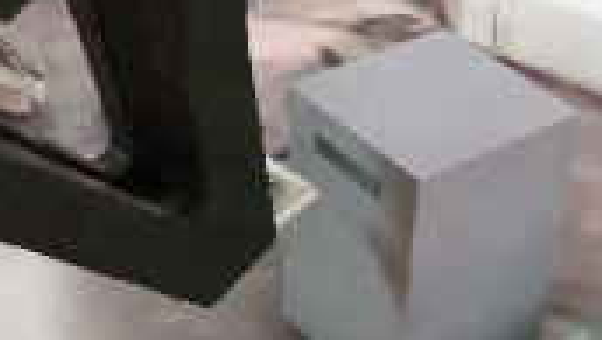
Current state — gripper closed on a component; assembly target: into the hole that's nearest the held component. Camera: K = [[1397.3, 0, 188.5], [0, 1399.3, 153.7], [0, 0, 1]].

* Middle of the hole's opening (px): (346, 165)
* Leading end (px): (290, 173)
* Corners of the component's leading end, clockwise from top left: (262, 153), (315, 186), (319, 195), (266, 161)
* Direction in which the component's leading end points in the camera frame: [0.76, -0.59, 0.26]
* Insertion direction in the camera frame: [0.84, -0.32, 0.44]
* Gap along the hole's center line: 10 mm
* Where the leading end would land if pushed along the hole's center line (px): (343, 152)
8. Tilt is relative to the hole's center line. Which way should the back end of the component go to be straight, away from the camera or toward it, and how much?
Toward the camera, 11 degrees.
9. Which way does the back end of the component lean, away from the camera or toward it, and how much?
Away from the camera, 11 degrees.
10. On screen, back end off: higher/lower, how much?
Lower, 16°
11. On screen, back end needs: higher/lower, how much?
Higher, 16°
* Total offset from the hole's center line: 2 mm
